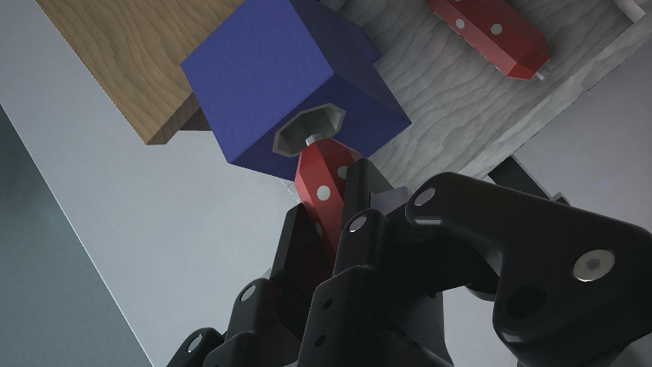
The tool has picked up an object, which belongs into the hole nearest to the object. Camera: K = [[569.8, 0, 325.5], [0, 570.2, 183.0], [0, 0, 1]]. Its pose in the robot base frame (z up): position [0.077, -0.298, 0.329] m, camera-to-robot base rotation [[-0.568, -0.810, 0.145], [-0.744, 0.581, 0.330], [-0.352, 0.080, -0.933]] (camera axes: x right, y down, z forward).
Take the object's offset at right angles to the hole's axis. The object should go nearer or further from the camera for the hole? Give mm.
Further, 2.9 mm.
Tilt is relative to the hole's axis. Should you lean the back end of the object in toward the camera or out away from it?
toward
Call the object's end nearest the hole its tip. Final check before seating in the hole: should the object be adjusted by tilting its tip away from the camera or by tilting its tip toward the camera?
It should be adjusted by tilting its tip 5° away from the camera.
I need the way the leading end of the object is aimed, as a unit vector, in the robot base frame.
[0.97, -0.10, -0.22]
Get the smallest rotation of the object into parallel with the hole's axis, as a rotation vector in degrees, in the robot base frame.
[2, 4, 6]
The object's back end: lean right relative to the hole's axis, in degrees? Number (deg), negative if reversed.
-4
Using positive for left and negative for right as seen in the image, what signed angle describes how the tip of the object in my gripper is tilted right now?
-4°
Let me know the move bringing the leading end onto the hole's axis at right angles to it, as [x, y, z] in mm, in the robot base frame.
[-0.7, 1.0, -2.6]
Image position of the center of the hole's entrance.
x=309, y=131
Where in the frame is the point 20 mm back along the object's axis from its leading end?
x=337, y=190
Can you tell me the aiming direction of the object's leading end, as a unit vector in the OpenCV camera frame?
[-0.40, -0.86, 0.31]
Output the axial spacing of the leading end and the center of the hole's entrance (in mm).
4.2 mm
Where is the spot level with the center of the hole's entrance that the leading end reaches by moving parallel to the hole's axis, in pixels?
x=307, y=127
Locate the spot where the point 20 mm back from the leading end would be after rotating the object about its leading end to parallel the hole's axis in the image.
x=340, y=186
